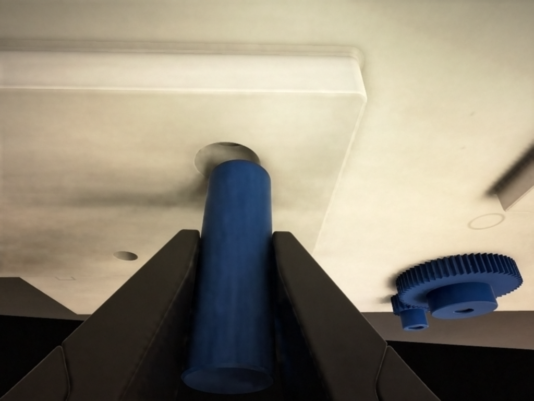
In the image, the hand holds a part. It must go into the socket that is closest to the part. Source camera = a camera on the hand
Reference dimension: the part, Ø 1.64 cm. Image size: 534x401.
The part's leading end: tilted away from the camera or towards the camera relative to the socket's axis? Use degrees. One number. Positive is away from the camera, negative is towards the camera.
9.7

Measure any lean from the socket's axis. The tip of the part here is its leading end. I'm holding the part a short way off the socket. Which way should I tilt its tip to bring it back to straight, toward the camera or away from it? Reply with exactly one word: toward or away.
toward

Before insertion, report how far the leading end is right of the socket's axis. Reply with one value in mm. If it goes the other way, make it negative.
3.5

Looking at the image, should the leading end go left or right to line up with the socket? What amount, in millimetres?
left, 3.5 mm

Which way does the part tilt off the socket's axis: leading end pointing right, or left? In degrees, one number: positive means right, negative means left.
1.3
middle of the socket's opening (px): (227, 164)
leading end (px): (240, 181)
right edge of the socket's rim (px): (259, 166)
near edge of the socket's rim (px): (227, 142)
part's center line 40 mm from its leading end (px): (231, 330)
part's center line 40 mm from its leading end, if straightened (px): (235, 340)
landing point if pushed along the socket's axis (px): (240, 173)
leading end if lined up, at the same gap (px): (226, 172)
